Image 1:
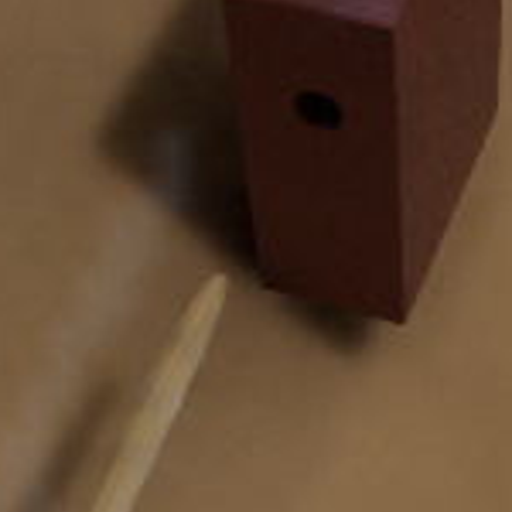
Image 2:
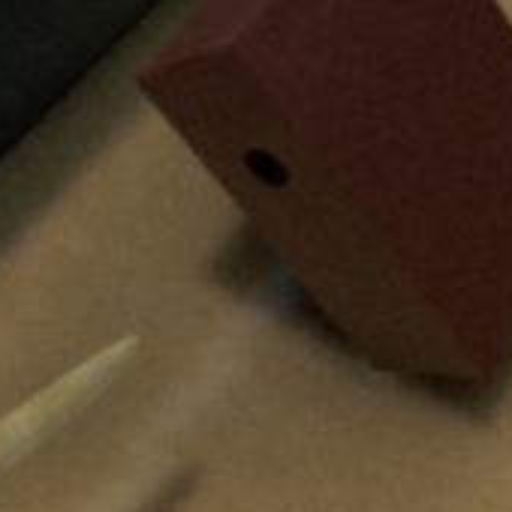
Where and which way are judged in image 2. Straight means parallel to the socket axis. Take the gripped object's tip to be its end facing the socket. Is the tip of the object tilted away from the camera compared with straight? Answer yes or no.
yes
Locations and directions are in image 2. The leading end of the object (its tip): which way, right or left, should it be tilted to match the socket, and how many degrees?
Left, 11°
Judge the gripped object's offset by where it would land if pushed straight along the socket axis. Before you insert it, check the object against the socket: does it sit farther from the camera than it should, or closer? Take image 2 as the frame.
Farther
